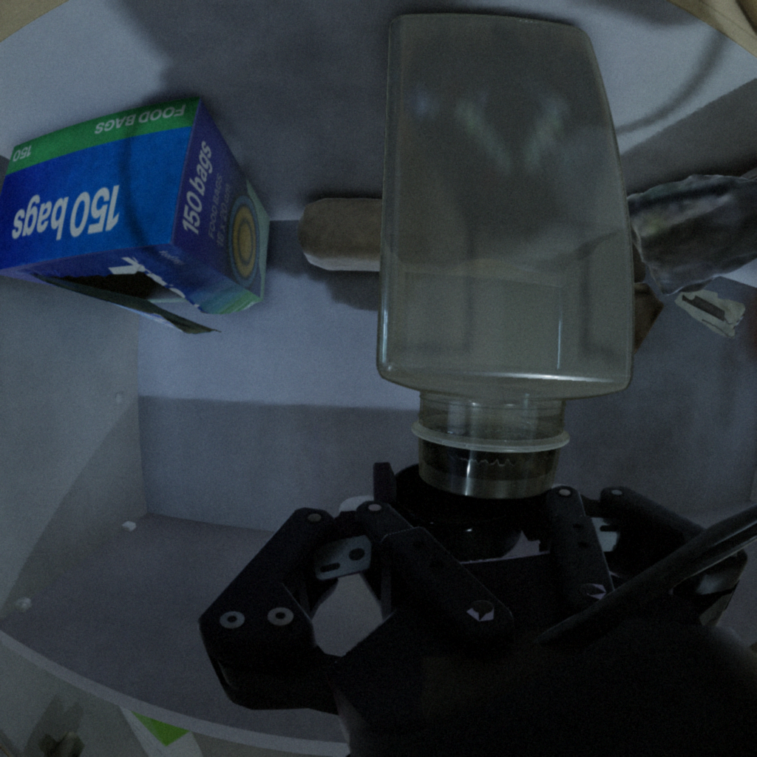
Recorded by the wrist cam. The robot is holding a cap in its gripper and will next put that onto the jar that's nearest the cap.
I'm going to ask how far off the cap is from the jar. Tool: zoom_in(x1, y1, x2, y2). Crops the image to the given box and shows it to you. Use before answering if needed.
zoom_in(310, 350, 590, 630)
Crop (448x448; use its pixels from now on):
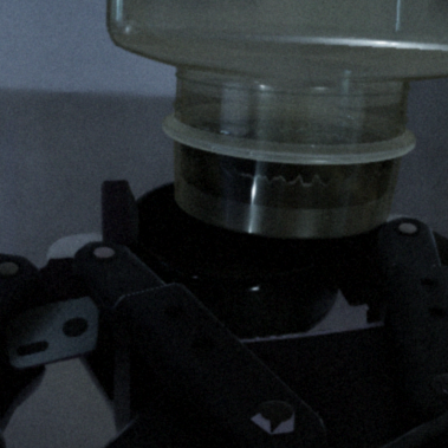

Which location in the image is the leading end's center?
x=237, y=218

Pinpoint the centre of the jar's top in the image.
x=282, y=200

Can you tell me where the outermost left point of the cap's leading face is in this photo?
x=127, y=208

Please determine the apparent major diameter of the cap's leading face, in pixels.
224 px

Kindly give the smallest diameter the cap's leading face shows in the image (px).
105 px

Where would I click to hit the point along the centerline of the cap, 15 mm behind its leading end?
x=232, y=270

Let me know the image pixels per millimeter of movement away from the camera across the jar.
1.3

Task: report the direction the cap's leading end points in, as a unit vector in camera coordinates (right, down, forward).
[-0.01, -0.98, -0.20]

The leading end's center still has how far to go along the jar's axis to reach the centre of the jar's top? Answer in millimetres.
8.6 mm

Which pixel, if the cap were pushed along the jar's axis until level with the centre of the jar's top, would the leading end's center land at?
x=239, y=185

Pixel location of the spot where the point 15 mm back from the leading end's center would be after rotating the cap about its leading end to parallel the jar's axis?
x=231, y=274

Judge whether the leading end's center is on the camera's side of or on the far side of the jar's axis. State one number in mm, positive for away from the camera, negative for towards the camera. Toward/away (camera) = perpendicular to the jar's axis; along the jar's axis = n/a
10.3

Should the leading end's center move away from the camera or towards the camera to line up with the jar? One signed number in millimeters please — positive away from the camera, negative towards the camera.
-10.3

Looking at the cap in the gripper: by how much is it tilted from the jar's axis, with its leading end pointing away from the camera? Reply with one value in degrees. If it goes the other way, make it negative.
-9

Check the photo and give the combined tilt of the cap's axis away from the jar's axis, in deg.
9°
